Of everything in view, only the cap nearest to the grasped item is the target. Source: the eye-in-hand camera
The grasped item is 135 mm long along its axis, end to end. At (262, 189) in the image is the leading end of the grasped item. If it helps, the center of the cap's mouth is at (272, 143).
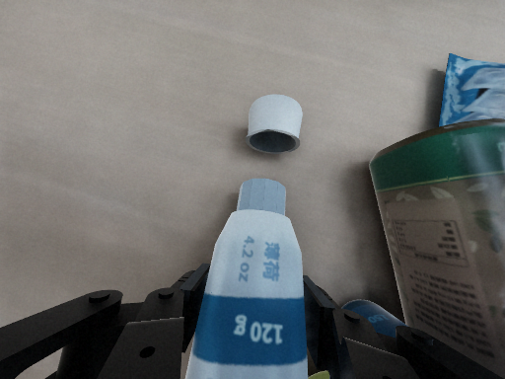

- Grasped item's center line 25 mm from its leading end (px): (259, 223)
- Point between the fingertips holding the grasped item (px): (252, 289)
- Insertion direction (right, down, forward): [0.12, -0.98, 0.15]
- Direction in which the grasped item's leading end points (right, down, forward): [0.11, -0.88, 0.46]
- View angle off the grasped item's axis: 62°
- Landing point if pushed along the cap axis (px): (268, 144)

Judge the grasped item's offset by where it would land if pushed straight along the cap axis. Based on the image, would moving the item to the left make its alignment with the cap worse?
Yes

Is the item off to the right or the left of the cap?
It's off to the left.

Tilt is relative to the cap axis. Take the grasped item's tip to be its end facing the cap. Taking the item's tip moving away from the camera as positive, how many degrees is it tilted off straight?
19°

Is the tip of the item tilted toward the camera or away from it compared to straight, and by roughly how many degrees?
Away from the camera, 19°

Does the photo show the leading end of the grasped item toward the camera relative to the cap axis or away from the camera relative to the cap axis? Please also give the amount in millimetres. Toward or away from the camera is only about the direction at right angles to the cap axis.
Away, 2.1 mm

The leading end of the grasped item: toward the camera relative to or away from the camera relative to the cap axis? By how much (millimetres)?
Away, 2.1 mm

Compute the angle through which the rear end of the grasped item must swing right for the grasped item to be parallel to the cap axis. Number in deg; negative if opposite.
-1
